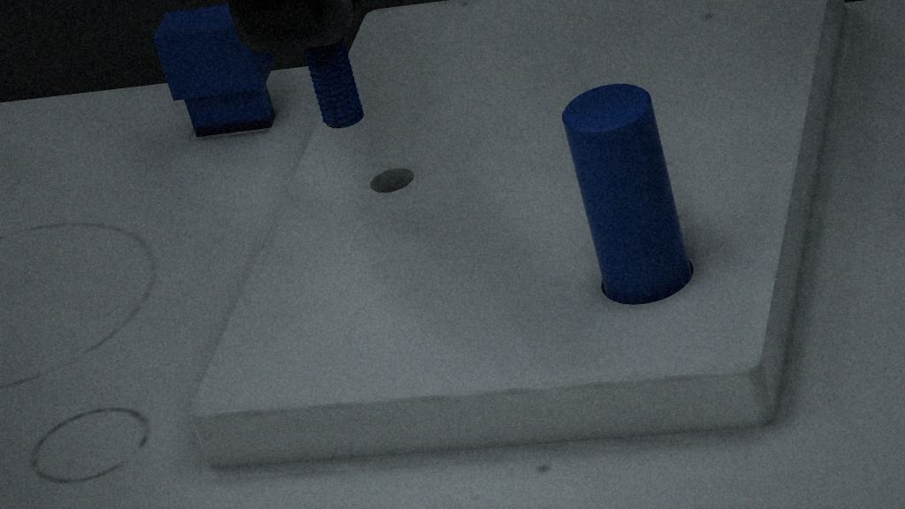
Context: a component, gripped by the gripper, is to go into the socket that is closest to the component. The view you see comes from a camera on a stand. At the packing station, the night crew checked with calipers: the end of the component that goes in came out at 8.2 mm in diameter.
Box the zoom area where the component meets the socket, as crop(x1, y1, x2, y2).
crop(240, 0, 510, 270)
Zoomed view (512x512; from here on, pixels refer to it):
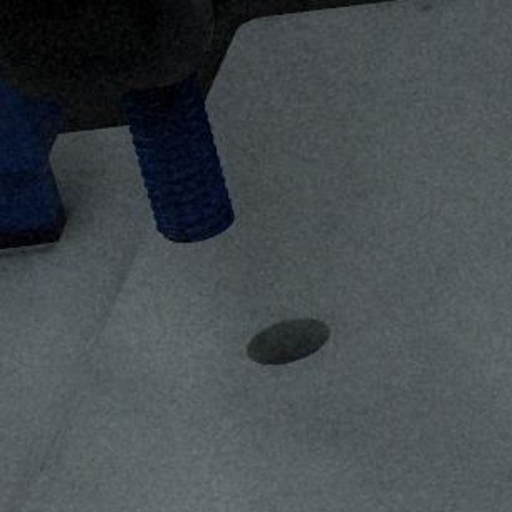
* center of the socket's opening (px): [287, 340]
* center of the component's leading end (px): [196, 224]
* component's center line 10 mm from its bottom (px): [172, 140]
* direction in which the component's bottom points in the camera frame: [0.23, 0.83, 0.51]
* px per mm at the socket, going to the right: 9.5
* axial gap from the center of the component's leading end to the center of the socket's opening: 18.5 mm
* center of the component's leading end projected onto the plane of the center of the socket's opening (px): [241, 374]
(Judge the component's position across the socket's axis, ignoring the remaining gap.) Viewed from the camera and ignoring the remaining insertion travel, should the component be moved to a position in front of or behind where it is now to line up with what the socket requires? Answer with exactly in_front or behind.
behind
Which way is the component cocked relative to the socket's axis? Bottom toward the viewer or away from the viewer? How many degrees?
0.1° toward
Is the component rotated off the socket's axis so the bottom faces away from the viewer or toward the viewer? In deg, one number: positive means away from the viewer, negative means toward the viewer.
-0.1
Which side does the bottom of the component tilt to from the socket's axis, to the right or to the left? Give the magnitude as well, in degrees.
0.7° left
